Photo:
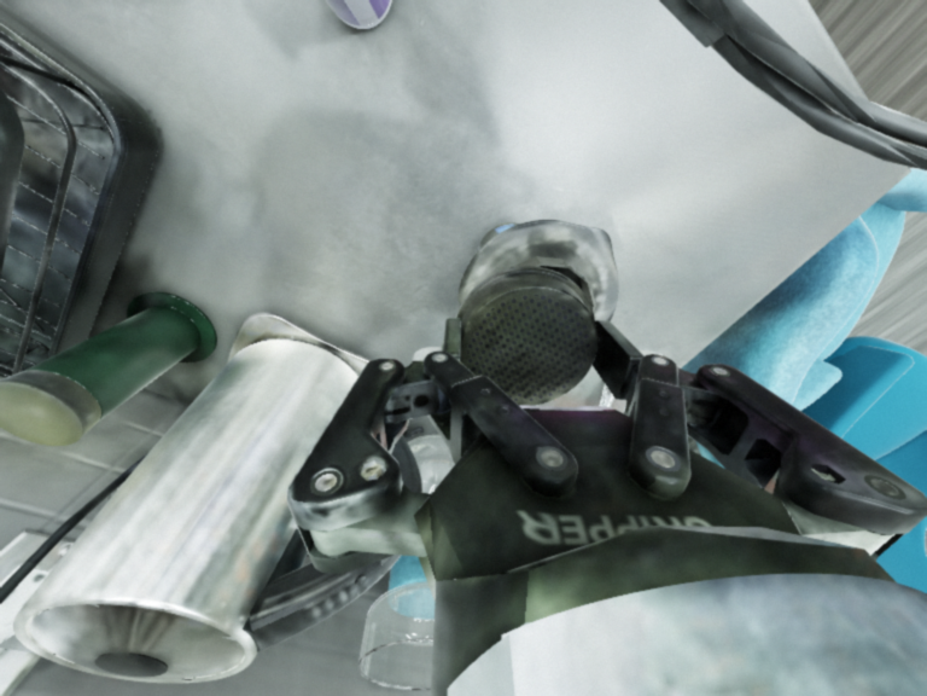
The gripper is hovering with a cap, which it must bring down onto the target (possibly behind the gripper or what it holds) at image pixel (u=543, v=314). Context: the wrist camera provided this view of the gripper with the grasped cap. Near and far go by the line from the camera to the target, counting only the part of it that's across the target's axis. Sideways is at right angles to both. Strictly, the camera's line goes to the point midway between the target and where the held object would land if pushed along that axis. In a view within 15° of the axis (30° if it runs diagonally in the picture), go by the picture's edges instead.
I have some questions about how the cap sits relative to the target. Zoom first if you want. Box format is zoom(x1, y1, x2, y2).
zoom(370, 180, 640, 450)
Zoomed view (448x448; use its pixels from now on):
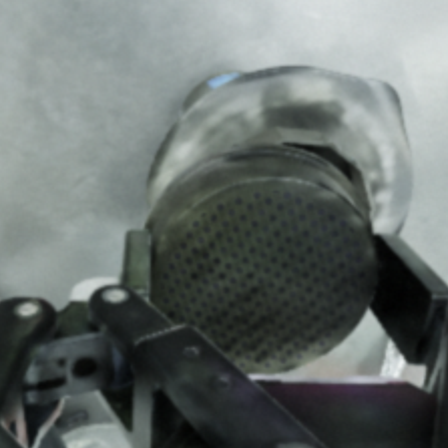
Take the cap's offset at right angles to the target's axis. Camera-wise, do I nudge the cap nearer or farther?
farther
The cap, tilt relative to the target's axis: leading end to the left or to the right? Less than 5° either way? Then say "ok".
ok
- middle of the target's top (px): (288, 223)
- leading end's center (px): (252, 258)
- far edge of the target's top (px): (318, 286)
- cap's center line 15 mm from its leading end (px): (261, 281)
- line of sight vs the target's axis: 29°
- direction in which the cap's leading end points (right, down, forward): [-0.01, -0.50, 0.87]
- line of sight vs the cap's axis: 30°
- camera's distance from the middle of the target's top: 20.4 cm
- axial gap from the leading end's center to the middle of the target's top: 27.3 mm
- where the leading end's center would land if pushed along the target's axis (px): (238, 223)
